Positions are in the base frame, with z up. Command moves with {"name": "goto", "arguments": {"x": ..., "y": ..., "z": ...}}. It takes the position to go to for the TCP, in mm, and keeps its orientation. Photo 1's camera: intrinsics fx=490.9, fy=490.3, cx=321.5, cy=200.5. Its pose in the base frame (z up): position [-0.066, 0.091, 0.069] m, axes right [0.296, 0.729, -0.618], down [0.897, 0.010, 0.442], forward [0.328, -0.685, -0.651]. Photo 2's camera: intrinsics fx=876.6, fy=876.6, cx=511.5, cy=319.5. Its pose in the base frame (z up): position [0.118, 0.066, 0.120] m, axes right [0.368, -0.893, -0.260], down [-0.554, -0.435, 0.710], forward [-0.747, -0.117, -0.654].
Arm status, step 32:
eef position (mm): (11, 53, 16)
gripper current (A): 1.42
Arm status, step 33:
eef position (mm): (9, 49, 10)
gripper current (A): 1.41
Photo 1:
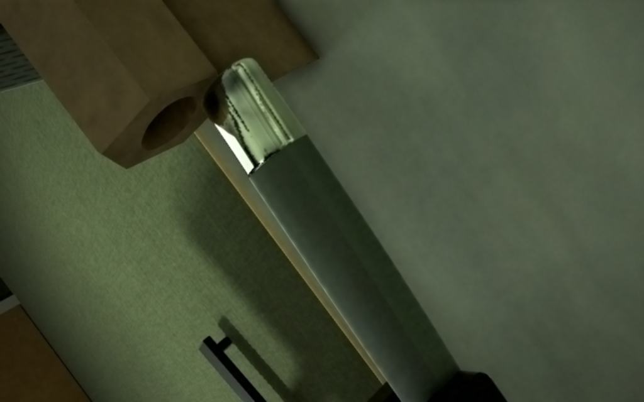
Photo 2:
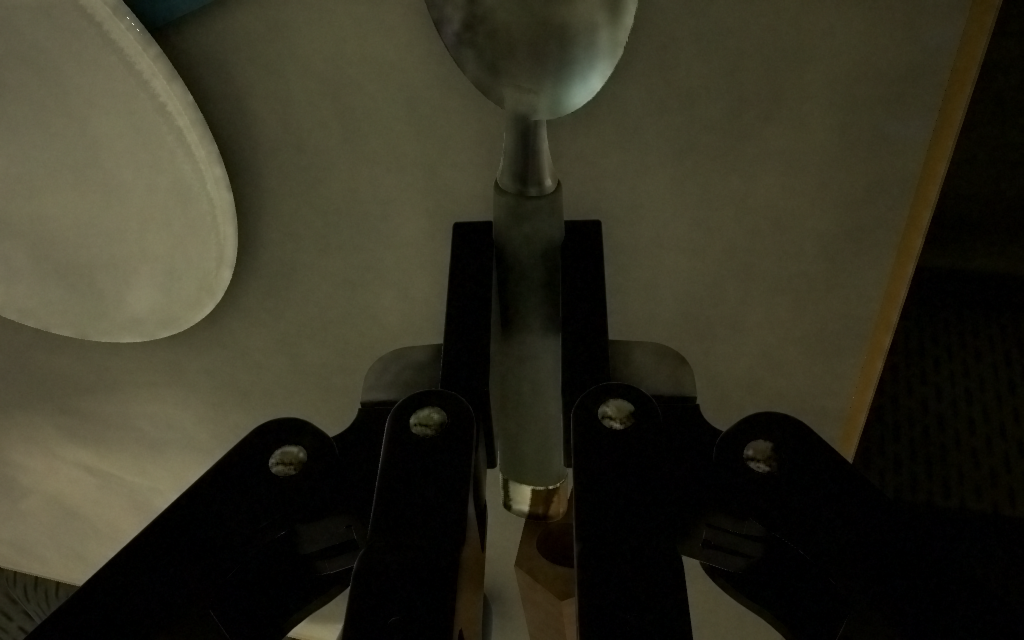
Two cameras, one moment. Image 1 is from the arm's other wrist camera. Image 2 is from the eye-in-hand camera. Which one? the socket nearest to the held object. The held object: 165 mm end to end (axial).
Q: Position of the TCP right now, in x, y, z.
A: (9, 49, 10)

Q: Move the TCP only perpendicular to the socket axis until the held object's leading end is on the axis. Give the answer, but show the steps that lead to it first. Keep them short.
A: Now at (9, 49, 10)
Move by (5, -10, 8)
x: 9 + 5 = 14
y: 49 - 10 = 39
z: 10 + 8 = 18
Answer: {"name": "goto", "arguments": {"x": 14, "y": 39, "z": 18}}

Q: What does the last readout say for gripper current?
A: 1.41 A
